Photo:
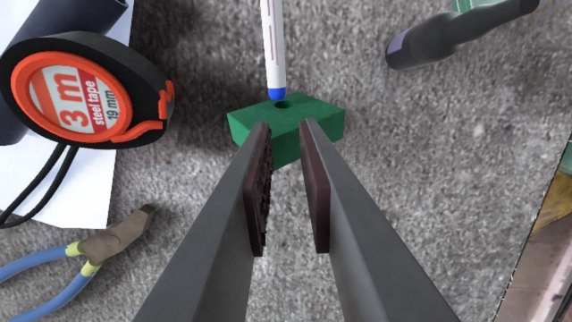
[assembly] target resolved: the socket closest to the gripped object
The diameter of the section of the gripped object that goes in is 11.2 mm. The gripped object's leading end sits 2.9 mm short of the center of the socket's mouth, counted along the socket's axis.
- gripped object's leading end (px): [278, 101]
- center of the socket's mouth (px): [284, 104]
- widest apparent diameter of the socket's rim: 21 px
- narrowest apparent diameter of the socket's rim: 8 px
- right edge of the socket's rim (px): [295, 103]
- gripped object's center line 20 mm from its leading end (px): [275, 66]
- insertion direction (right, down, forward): [0.06, 0.80, 0.59]
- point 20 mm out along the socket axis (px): [282, 72]
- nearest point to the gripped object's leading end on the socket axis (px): [284, 100]
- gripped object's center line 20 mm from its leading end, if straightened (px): [275, 67]
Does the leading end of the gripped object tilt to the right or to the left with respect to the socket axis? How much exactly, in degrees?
1° left
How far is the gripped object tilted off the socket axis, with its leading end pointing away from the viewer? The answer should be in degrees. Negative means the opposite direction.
-9
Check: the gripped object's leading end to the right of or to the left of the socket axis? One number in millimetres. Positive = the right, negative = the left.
-4.0
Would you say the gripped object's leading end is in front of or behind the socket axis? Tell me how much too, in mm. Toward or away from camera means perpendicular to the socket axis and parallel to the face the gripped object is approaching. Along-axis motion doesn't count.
1.0 mm in front
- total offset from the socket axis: 4.1 mm
